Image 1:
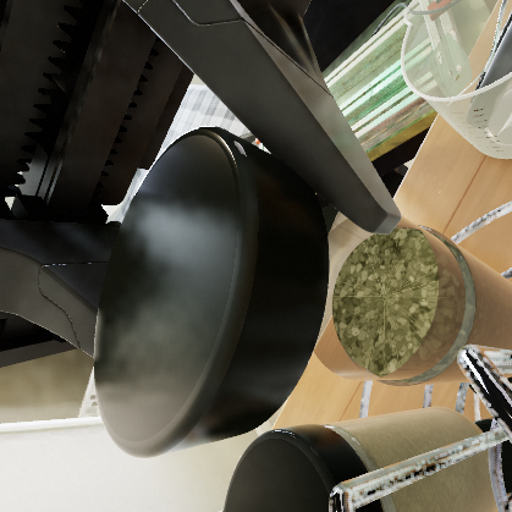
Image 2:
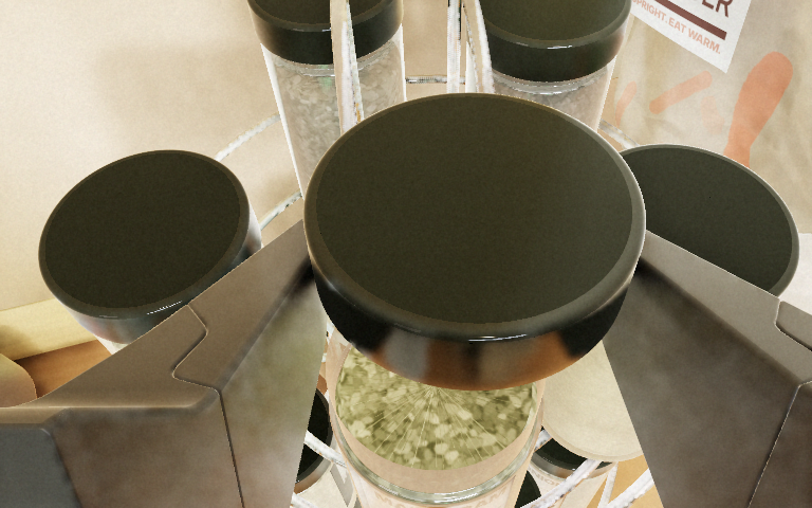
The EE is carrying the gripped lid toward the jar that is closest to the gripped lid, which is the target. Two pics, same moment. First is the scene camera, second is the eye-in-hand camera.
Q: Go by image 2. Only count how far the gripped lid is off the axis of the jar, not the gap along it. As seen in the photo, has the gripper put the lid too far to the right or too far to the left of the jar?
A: It has put it too far to the right.
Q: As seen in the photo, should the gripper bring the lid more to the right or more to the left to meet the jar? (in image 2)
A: It should bring it more to the left.
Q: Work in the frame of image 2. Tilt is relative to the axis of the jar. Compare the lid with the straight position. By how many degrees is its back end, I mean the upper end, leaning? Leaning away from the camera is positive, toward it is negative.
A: +5.1°
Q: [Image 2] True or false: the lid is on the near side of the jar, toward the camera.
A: False
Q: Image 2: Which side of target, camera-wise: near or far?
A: Far.
